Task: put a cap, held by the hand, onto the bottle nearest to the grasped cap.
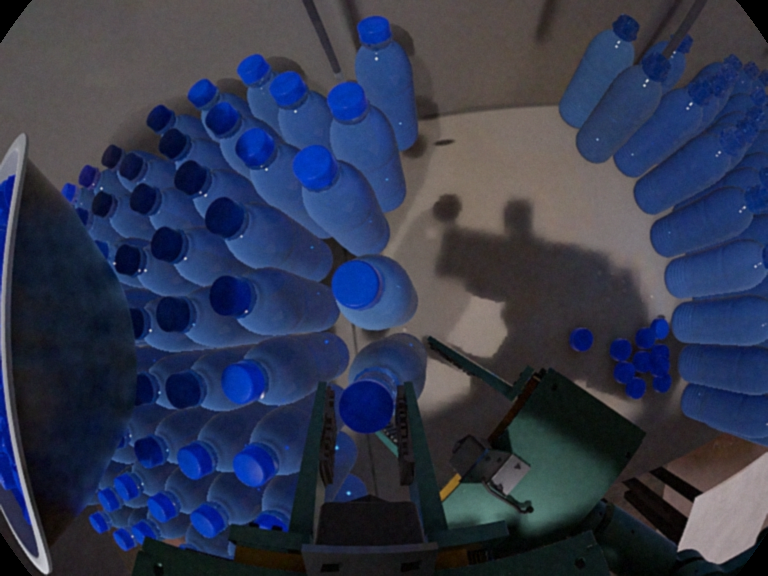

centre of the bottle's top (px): [371, 397]

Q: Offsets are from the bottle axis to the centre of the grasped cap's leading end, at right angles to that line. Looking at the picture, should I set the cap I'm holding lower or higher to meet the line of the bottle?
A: higher

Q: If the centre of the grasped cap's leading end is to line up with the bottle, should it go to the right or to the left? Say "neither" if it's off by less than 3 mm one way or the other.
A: neither
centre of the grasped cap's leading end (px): [366, 404]

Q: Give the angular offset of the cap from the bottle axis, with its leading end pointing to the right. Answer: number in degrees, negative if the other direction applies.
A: -11

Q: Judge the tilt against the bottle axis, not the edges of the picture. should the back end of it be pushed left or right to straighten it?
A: left
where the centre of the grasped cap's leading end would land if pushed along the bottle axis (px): [368, 401]
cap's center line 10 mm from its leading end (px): [366, 407]
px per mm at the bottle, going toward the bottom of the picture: 1.7
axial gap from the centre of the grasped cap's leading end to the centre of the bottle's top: 6.3 mm
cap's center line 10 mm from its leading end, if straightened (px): [362, 409]
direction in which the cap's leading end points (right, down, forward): [-0.06, 0.25, 0.97]
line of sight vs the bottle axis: 18 degrees

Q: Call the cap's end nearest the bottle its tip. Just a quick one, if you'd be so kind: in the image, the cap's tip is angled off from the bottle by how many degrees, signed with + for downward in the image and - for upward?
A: +9°

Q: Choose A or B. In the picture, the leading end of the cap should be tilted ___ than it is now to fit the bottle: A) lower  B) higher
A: B
